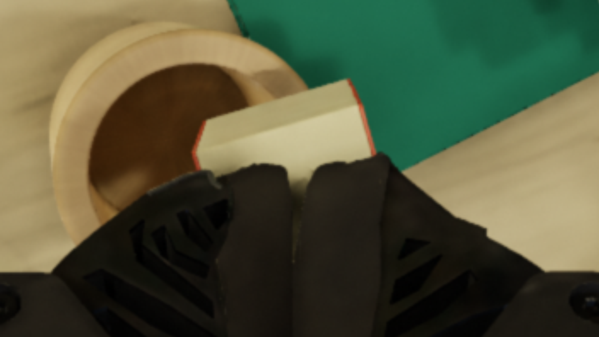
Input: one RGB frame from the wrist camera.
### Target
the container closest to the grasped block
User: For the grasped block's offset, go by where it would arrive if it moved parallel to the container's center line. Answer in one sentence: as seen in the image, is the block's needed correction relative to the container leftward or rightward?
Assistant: Its needed correction is leftward.

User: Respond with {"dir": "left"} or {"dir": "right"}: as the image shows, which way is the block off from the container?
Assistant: {"dir": "right"}

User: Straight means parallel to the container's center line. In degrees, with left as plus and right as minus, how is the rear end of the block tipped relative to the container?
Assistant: +13°

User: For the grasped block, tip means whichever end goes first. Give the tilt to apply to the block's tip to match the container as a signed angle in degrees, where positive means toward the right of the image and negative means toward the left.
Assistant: -13°

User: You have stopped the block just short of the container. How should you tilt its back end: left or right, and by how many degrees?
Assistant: Right, 13°

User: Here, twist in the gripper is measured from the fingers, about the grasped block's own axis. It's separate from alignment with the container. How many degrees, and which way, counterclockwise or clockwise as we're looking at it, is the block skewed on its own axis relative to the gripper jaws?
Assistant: 16 degrees counterclockwise

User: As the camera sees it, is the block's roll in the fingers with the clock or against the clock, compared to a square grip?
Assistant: against the clock

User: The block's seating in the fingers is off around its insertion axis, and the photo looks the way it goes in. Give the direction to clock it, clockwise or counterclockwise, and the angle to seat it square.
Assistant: clockwise, 16°

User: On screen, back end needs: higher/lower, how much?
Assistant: Higher, 4°

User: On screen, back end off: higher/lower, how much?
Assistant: Lower, 4°

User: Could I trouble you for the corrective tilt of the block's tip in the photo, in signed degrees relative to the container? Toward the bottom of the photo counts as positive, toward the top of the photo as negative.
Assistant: +4°

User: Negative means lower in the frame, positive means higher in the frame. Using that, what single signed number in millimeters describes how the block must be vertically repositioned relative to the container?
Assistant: -1.9 mm
